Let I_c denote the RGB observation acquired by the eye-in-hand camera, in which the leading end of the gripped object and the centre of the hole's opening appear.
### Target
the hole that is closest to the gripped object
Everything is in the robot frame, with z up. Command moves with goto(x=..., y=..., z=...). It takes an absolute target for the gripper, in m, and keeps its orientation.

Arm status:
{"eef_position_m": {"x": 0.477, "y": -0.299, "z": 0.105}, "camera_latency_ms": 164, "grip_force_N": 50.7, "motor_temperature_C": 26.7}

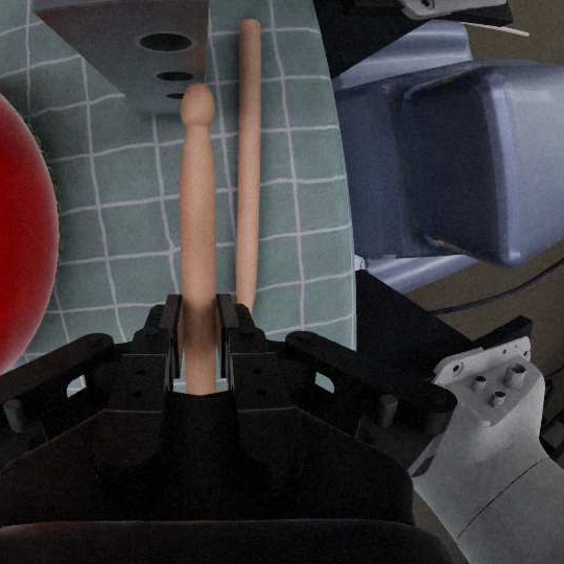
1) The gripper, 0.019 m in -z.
goto(x=0.477, y=-0.299, z=0.086)
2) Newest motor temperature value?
26.7 C
